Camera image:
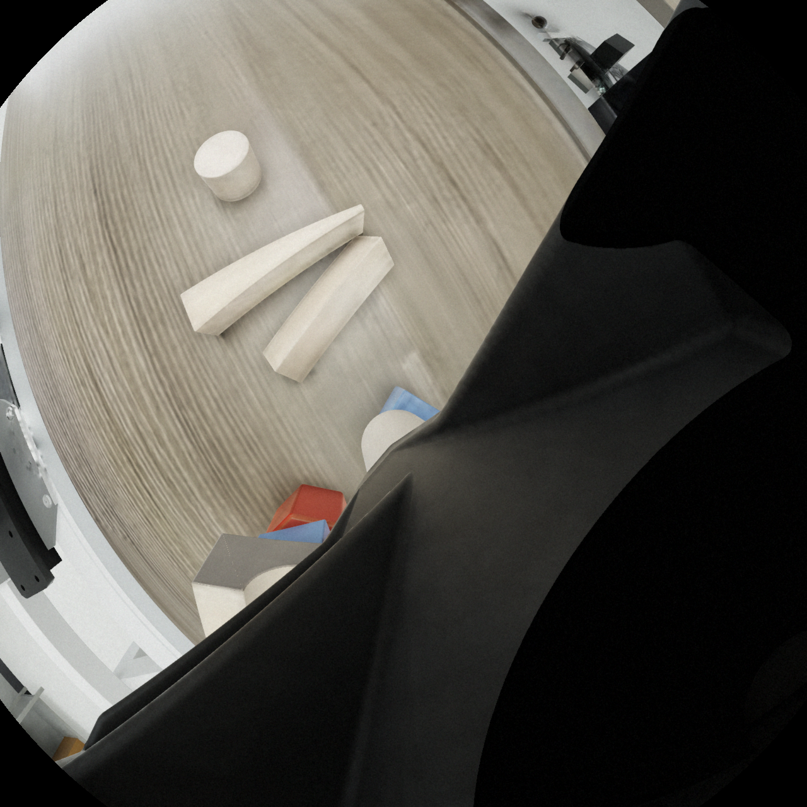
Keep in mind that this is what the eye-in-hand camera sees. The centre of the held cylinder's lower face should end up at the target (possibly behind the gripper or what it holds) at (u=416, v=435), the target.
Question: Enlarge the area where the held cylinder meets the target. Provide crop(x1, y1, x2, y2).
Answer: crop(300, 310, 540, 550)
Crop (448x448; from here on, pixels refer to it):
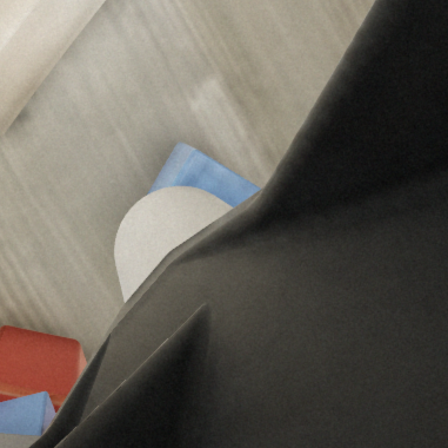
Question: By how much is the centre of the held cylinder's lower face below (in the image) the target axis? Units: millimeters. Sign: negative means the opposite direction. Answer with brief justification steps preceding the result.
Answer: Leading end at x=179, y=250, target at x=216, y=235
Gap along the axis ≈ 2.1 mm
Pushed straight on, it lands at x=178, y=248
Its miss has a component of 12.0 px down in the image
Scale that way ≈ 4.3 px/mm
Offset = 12.0 / 4.3 = 2.8 mm
Final answer: 2.8
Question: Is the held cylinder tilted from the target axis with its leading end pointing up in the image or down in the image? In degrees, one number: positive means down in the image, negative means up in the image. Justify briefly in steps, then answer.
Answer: Leading end at x=179, y=250
10 mm back along its center line: x=186, y=260
If it were straight, that would be at x=185, y=261
The difference has a component of 0.7 px up in the image
At about 4.64 px/mm, that's 0.7 / 4.64 = 0.2 mm
Its back end leans asin(0.2 / 10) = 1° that way, so its leading end points down in the image
Final answer: 1
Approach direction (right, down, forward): [-0.15, -0.12, 0.98]
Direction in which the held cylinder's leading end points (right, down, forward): [-0.17, -0.10, 0.98]
